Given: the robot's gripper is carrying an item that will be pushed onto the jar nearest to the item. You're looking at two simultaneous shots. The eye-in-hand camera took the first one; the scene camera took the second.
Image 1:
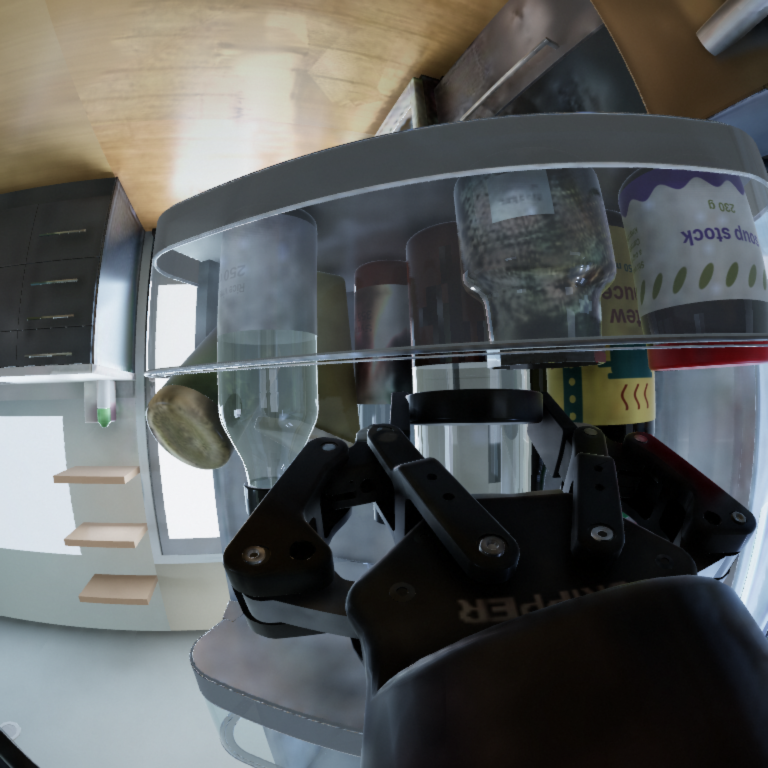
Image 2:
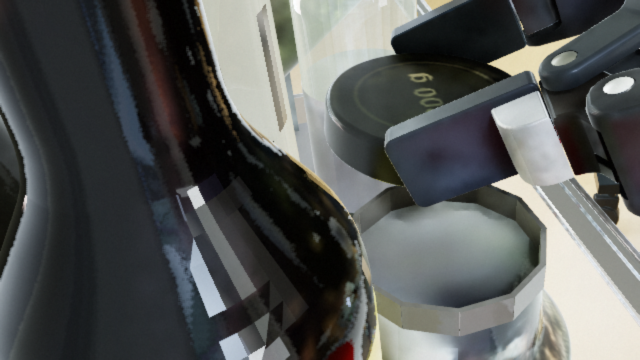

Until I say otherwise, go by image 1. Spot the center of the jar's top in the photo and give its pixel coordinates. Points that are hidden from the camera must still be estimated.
(546, 366)

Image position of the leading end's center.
(473, 396)

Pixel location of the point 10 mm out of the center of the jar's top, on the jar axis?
(547, 389)

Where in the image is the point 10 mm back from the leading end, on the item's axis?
(473, 419)

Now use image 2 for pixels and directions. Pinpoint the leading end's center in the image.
(425, 131)

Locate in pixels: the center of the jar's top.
(443, 235)

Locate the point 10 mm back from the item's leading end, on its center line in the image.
(428, 100)

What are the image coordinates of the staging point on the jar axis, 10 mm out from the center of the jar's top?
(443, 205)

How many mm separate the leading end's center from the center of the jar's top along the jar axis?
11.8 mm

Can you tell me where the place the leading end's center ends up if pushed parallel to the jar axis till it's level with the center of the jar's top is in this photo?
(427, 164)

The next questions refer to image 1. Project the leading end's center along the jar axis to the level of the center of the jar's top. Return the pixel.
(472, 368)

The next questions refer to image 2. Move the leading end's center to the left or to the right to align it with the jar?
Right

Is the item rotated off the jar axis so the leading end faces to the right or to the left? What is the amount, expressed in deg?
Left, 6°

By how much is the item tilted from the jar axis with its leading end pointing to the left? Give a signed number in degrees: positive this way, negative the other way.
6

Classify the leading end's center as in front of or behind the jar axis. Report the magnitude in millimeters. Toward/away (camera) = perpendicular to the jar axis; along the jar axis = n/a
Behind, 32.3 mm

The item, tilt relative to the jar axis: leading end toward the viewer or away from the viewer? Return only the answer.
Toward

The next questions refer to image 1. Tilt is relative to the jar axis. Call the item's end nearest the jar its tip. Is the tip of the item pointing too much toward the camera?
No
